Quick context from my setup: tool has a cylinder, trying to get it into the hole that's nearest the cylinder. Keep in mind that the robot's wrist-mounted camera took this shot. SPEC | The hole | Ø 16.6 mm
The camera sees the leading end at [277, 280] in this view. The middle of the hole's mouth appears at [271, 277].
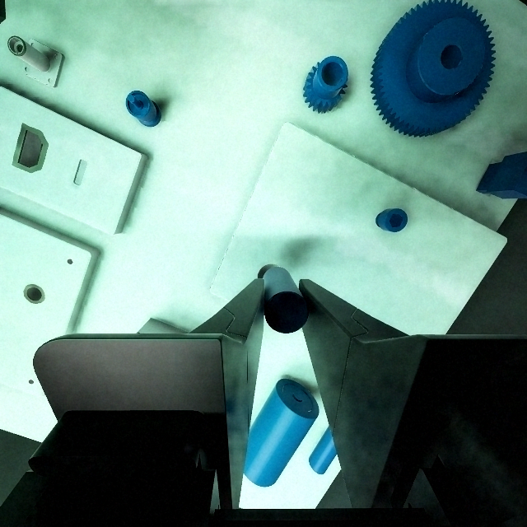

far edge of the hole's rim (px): [274, 290]
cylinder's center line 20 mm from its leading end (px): [280, 290]
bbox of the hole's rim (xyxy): [257, 264, 285, 291]
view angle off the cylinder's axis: 14.0°
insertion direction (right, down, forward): [-0.03, -0.21, 0.98]
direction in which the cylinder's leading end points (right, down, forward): [-0.02, -0.17, 0.99]
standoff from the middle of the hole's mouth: 14.6 mm
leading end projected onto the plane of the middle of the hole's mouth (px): [275, 273]
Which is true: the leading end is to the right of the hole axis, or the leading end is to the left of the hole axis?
right
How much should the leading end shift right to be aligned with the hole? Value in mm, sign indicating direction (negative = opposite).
-2.6
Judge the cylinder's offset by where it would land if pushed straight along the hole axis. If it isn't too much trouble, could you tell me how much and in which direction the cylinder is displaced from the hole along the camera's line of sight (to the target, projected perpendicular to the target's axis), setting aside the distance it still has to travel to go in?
1.8 mm toward the camera
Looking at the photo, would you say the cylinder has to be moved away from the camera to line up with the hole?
Yes
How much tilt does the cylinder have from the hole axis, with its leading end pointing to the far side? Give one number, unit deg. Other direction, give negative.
+2.9
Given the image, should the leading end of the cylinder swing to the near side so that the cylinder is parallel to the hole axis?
yes
